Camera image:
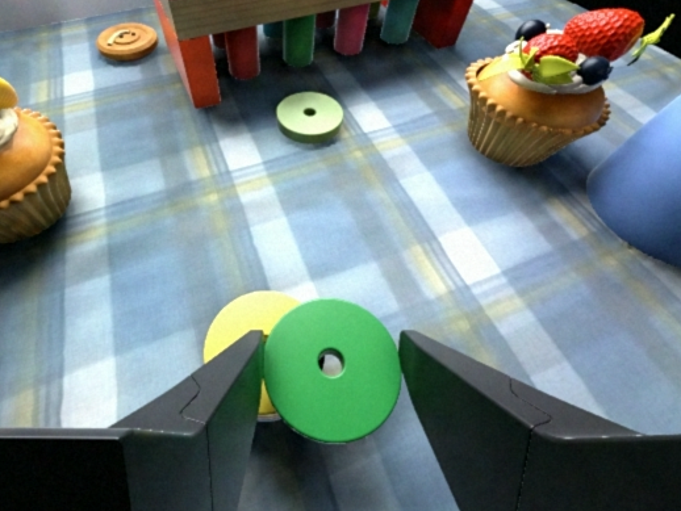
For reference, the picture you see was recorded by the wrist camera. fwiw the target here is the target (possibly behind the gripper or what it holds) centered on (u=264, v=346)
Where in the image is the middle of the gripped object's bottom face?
[329, 367]

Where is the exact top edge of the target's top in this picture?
[266, 290]

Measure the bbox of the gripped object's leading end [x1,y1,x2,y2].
[263, 305, 395, 444]

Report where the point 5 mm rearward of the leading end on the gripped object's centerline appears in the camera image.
[330, 364]

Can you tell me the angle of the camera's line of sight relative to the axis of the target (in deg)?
15.7°

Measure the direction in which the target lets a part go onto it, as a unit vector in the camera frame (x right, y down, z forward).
[-0.01, 0.54, 0.84]

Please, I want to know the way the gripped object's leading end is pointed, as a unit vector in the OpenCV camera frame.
[0.02, 0.54, 0.84]

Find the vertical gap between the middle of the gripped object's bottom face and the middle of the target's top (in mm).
5.4 mm

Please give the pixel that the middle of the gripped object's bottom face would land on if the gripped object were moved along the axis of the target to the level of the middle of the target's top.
[327, 371]

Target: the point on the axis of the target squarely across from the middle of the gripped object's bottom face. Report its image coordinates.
[264, 342]

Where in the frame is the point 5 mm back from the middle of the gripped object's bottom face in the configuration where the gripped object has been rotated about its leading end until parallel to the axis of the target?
[330, 364]

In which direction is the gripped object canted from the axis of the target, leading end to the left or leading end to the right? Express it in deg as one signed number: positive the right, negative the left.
1.4

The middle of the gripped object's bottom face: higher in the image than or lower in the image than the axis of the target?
Lower

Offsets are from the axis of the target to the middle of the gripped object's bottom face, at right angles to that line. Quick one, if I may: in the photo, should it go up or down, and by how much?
Up, 8.3 mm
